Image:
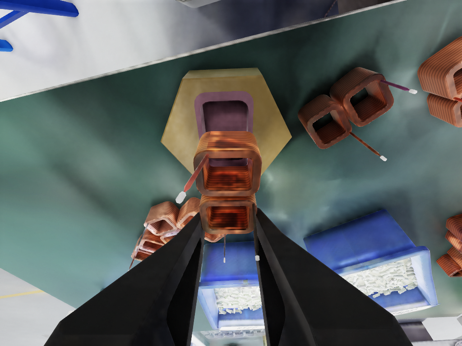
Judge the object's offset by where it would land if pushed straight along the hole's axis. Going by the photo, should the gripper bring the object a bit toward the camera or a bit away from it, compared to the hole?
A bit toward the camera, 5.0 mm.
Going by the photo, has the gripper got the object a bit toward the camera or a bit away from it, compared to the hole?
A bit away from the camera, 5.0 mm.
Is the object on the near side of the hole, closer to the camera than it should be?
No
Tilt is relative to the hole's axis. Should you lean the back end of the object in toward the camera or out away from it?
away
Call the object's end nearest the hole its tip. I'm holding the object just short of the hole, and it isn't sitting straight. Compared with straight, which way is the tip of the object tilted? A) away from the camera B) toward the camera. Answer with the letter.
A
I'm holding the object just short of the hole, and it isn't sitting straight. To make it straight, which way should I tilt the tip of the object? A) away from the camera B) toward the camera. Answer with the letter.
B
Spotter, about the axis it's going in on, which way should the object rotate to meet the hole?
Counterclockwise
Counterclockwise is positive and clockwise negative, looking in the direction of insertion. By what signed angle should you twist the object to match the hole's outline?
+2°
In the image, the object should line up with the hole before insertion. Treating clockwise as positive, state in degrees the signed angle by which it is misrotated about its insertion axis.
+2°
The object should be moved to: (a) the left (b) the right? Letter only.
a
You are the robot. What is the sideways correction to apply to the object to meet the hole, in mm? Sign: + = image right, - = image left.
-2.0 mm
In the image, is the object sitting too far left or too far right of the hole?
Right
